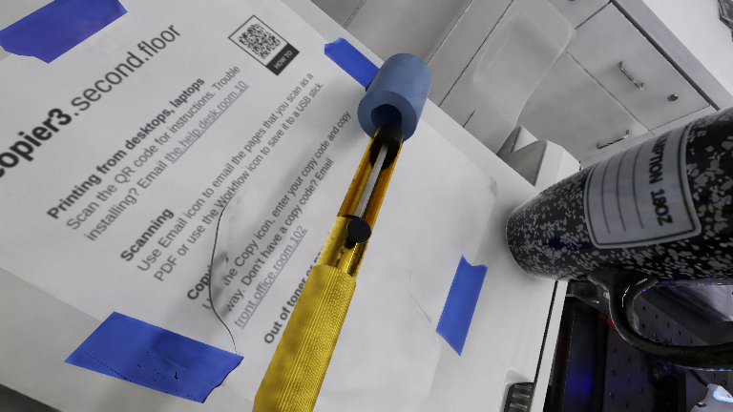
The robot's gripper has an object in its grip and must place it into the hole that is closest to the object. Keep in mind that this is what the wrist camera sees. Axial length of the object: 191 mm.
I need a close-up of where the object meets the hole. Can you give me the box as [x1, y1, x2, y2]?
[320, 80, 460, 220]
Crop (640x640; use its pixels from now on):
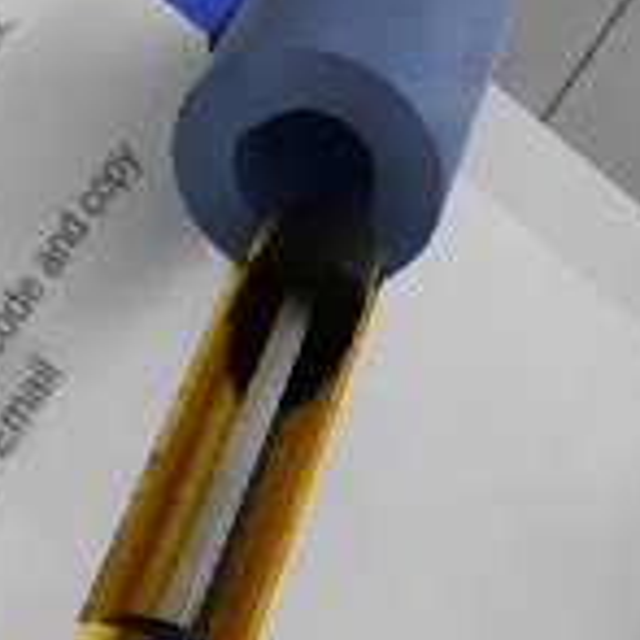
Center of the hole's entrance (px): (305, 177)
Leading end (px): (322, 242)
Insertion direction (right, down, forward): [0.29, -0.69, 0.66]
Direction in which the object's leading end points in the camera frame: [0.29, -0.76, 0.58]
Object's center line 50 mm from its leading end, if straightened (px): (208, 503)
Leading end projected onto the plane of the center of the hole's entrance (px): (331, 221)
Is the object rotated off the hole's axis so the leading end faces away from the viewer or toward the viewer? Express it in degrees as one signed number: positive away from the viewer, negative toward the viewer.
-6
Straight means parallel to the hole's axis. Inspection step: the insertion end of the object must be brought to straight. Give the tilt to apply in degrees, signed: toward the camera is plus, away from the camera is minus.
-6°
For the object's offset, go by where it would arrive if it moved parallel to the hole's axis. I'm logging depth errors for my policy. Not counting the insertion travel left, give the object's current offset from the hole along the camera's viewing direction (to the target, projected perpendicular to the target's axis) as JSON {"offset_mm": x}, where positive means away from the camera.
{"offset_mm": 4.3}
